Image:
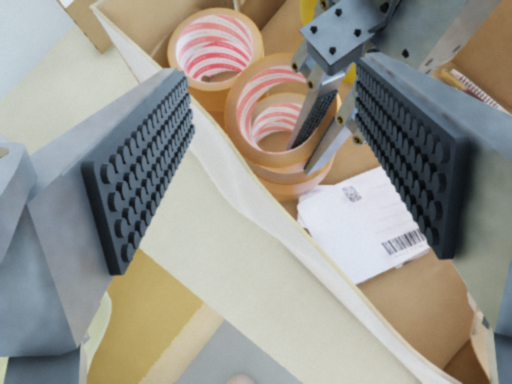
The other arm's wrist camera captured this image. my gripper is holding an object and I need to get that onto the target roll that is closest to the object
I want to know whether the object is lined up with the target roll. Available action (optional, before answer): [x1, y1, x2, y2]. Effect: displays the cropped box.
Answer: [180, 60, 360, 240]
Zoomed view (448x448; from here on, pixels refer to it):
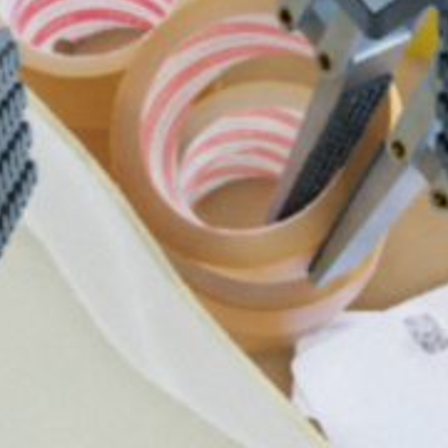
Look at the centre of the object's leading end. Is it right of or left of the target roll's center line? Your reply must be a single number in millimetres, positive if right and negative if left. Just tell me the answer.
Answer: 1.5
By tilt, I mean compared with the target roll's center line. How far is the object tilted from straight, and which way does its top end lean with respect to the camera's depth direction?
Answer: 10 degrees, top end toward the camera
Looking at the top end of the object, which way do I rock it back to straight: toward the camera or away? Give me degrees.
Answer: Away from the camera, 10°
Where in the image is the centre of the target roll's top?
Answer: (266, 191)
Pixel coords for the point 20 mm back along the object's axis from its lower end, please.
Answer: (256, 135)
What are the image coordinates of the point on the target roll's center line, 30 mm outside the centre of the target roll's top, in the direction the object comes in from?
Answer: (266, 160)
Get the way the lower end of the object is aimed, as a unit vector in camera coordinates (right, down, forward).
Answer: [0.32, 0.10, 0.94]
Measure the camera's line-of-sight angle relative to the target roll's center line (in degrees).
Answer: 23
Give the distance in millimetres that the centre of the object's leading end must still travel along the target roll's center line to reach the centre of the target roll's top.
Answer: Hard to tell from this far: probably 16 to 61 mm. A closer look would help.
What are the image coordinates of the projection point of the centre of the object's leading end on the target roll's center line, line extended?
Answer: (266, 150)
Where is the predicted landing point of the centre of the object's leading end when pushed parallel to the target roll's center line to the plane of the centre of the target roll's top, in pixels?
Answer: (270, 191)
